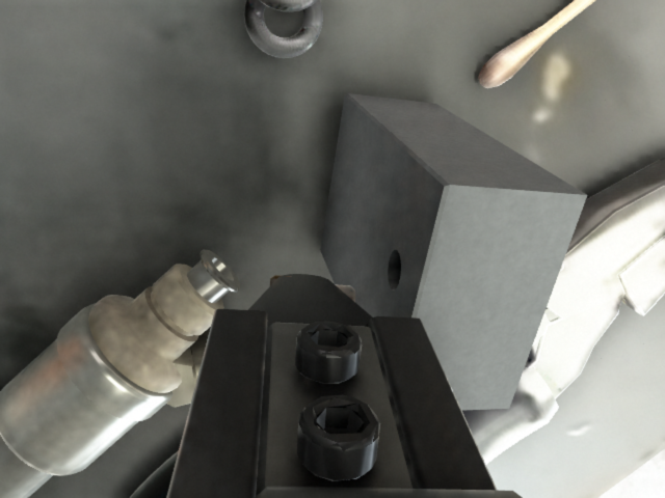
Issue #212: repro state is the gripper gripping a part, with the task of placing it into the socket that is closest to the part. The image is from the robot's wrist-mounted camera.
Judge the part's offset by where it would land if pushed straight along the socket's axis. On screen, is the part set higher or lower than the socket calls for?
lower
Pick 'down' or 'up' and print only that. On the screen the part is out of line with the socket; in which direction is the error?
down
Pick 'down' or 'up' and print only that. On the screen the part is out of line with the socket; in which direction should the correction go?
up
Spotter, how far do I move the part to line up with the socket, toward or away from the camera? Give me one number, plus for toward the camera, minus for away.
+9.5 mm
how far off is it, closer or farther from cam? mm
farther, 9.5 mm
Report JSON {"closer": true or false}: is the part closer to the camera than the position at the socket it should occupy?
{"closer": false}
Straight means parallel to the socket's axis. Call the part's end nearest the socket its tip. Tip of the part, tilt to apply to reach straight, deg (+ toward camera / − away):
-12°
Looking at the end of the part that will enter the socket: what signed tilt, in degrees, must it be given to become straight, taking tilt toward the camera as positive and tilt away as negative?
-12°
